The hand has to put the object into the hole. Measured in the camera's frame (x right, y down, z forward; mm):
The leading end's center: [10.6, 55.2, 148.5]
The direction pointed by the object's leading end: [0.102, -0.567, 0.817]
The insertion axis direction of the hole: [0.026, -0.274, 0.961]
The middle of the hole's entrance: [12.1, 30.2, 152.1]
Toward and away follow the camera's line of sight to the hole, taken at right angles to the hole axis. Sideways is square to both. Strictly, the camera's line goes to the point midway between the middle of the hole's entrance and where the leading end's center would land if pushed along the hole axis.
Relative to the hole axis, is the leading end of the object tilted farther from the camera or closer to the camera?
closer
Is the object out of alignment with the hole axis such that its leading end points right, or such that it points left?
right
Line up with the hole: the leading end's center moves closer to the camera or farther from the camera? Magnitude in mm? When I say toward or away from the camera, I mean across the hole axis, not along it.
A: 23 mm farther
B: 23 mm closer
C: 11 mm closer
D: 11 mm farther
B
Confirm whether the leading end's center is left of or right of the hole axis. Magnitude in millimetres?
left, 3 mm
